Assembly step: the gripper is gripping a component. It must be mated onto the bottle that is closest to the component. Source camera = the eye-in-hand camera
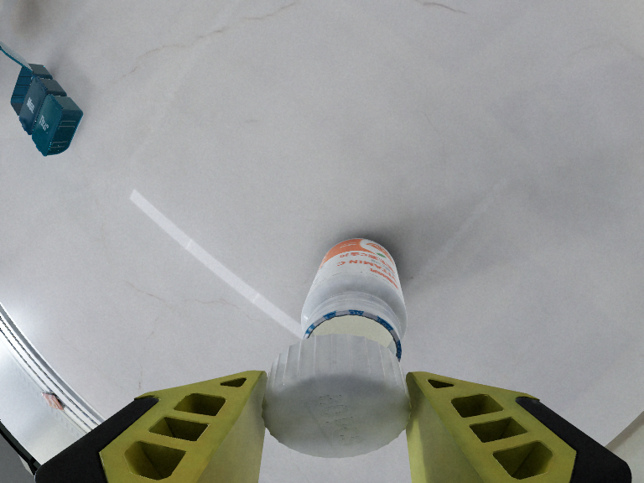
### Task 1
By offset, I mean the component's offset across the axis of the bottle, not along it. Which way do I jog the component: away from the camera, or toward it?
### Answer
toward

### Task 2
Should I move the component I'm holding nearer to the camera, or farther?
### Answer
I should move it nearer.

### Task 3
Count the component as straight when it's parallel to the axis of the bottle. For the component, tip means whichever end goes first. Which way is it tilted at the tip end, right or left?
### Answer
left

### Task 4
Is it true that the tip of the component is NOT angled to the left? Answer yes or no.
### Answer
no

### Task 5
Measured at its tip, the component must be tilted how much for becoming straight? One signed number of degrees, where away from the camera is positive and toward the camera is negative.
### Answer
+4°

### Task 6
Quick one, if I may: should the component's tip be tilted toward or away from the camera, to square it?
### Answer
Away

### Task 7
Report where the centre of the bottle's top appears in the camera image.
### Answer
(351, 354)

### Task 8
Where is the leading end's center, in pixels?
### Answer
(336, 385)

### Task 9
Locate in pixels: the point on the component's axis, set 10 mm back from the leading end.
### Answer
(336, 409)

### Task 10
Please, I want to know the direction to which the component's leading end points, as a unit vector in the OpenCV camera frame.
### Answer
[0.02, -0.35, 0.94]

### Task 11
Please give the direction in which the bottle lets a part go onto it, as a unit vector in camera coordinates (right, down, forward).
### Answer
[0.14, -0.28, 0.95]

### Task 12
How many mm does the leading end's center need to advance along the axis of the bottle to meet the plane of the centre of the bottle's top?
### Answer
16.0 mm

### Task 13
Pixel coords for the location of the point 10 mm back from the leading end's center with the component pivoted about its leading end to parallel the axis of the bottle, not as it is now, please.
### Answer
(332, 407)

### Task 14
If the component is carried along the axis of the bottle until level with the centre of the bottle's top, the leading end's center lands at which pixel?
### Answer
(340, 355)
